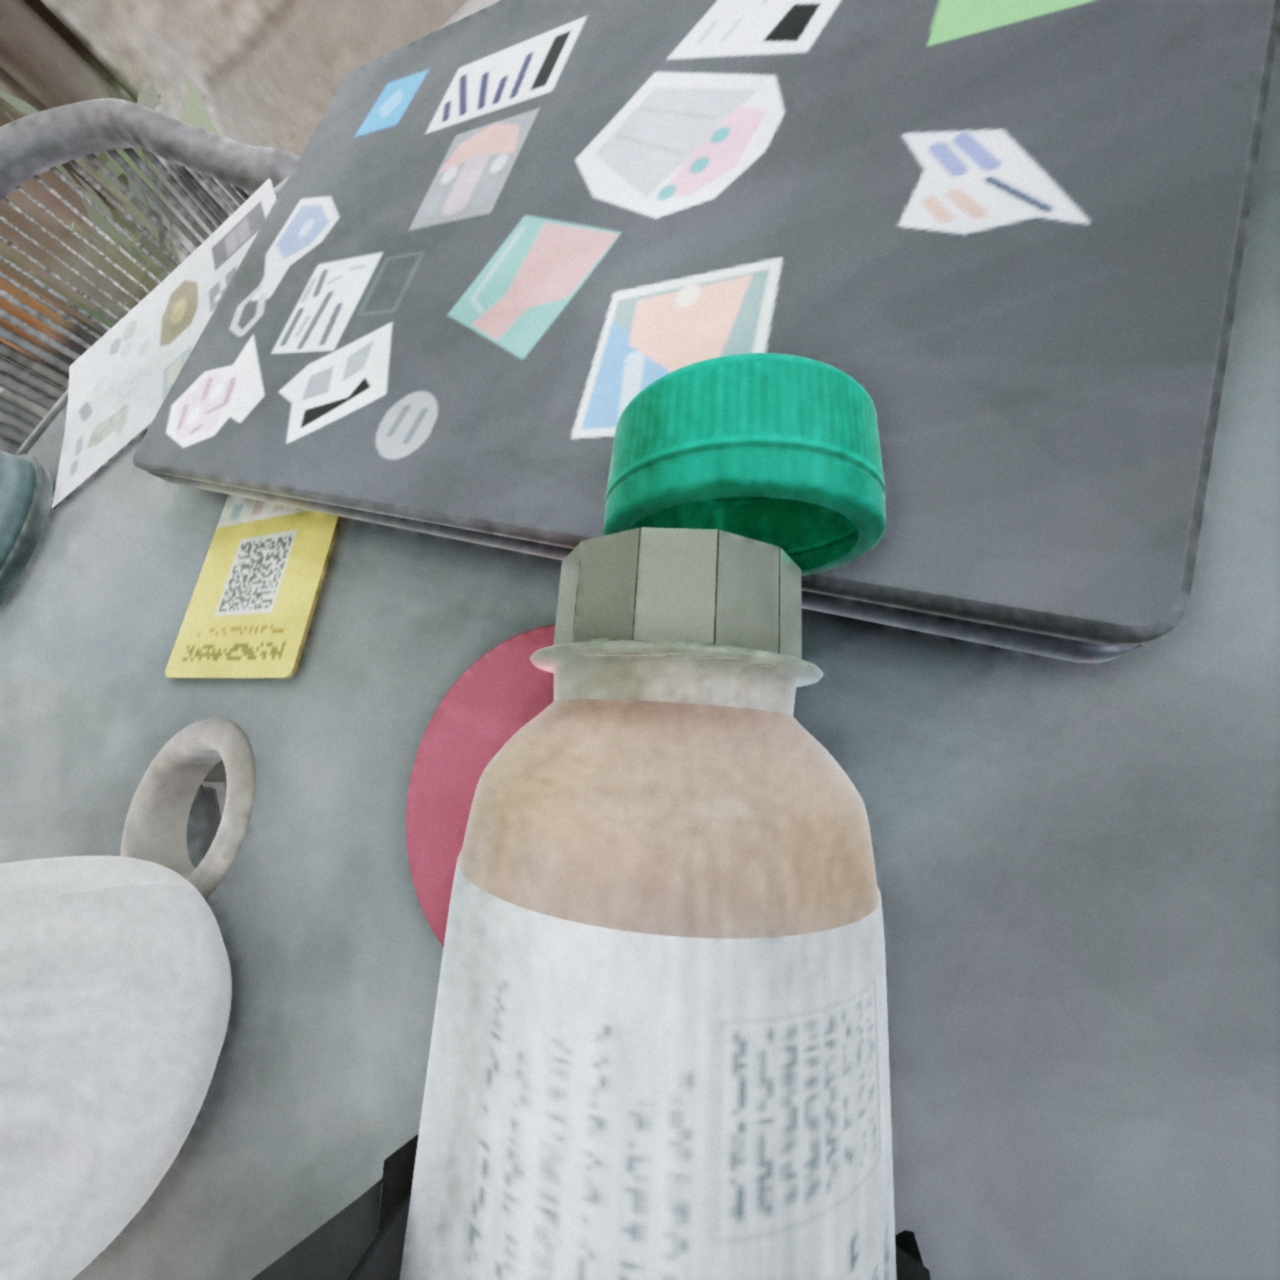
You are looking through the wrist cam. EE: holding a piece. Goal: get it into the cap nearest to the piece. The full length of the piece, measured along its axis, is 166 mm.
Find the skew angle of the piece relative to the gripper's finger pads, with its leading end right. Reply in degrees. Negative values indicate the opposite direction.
-1.1

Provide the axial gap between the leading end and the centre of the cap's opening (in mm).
5.0

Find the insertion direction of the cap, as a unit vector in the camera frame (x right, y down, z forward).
[0.05, -0.99, 0.15]

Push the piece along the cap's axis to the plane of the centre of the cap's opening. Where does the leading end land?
(680, 544)

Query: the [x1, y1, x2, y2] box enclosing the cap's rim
[625, 496, 858, 578]

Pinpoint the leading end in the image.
(678, 576)

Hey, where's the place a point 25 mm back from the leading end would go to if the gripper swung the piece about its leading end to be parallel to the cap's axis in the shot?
(672, 744)

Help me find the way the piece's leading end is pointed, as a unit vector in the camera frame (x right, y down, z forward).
[0.06, -0.98, 0.20]

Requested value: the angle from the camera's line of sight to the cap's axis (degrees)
70.1

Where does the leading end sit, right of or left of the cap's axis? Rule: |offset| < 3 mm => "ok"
Left

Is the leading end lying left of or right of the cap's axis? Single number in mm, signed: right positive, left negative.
-8.5

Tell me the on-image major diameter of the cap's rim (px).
234

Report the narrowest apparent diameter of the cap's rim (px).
82

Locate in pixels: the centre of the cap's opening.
(736, 546)

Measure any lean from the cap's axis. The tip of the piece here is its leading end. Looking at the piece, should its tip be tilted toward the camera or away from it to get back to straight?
toward

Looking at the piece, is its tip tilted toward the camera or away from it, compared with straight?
away

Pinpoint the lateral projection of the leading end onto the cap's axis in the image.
(735, 578)
